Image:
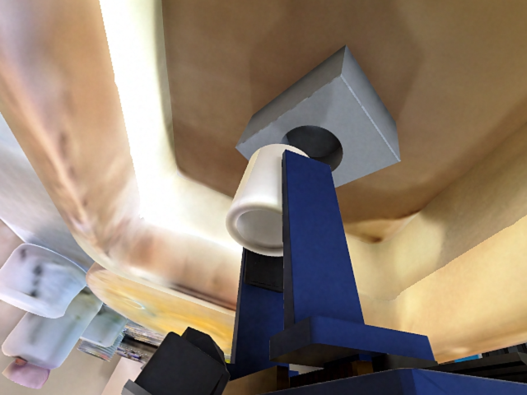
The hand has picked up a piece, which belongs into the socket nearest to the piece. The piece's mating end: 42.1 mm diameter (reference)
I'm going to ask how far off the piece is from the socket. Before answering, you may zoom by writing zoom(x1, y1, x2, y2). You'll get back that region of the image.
zoom(190, 50, 400, 260)
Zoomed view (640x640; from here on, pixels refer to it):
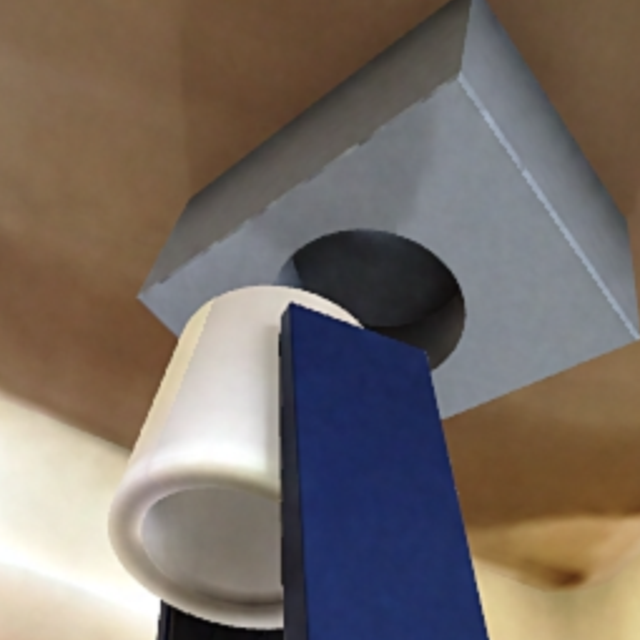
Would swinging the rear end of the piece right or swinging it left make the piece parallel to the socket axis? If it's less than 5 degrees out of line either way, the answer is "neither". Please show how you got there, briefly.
Leading end at [278, 371]
30 mm back along its center line: [250, 477]
If it were straight, that would be at [244, 479]
The difference has a component of 5.2 px right
At about 5.58 px/mm, that's 5.2 / 5.58 = 0.9 mm
Its rear end leans asin(0.9 / 30) = 2° that way, so its leading end points left
Answer: neither
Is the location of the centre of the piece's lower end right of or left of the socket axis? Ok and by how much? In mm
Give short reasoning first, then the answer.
Leading end at [278, 371], socket at [365, 314]
Gap along the axis ≈ 26.5 mm
Pushed straight in, it lands at [303, 294]
Its miss has a component of 65.2 px left
Scale that way ≈ 4.48 px/mm
Offset = 65.2 / 4.48 = 14.6 mm
Answer: Left, 14.6 mm
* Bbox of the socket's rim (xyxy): [270, 229, 465, 386]
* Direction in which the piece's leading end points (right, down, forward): [0.22, -0.70, 0.69]
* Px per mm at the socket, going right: 4.5
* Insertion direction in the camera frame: [0.25, -0.71, 0.66]
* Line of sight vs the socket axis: 38 degrees
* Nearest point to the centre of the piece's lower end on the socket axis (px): [347, 393]
